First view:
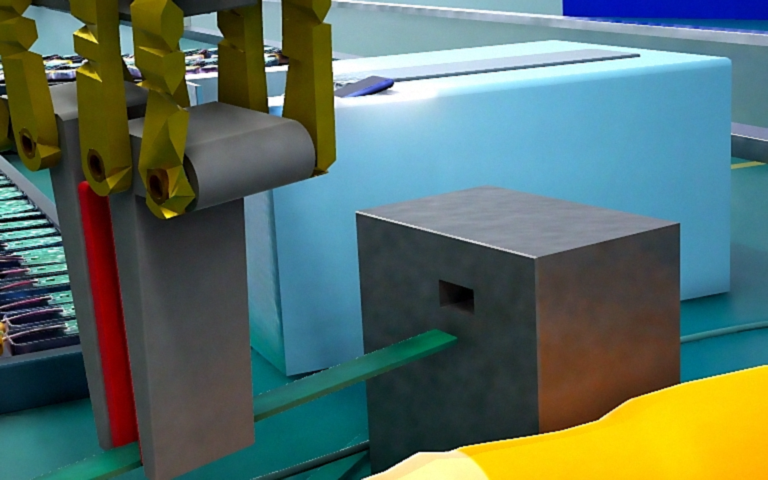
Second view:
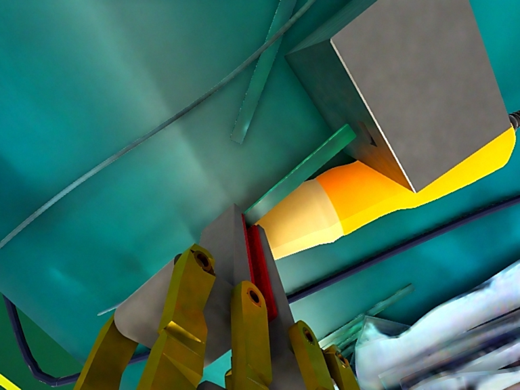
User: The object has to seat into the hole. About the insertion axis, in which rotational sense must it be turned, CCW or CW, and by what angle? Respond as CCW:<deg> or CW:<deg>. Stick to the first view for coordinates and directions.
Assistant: CCW:5
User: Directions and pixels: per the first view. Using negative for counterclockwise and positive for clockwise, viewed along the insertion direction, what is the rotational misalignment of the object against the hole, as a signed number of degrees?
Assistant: +5°
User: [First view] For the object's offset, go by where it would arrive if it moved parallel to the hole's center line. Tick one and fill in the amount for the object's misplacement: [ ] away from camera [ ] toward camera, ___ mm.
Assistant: Away from camera, 5.0 mm
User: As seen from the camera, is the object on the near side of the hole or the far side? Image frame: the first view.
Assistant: far
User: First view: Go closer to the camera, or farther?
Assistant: Closer.
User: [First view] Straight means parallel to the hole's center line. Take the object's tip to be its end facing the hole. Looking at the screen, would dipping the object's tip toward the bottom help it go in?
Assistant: Yes
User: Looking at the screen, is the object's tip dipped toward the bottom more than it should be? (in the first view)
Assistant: No
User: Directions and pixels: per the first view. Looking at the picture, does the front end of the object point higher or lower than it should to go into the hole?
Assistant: higher
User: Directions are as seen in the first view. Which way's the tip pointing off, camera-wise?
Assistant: Away from the camera.
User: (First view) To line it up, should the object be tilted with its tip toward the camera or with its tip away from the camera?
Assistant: Tilt it 4° with its tip toward the camera.
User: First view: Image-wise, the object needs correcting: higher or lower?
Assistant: Higher
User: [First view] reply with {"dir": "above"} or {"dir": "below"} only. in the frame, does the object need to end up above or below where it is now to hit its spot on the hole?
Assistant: {"dir": "above"}
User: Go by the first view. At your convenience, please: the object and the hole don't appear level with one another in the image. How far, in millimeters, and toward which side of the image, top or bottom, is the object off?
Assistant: Toward the bottom, 8.1 mm
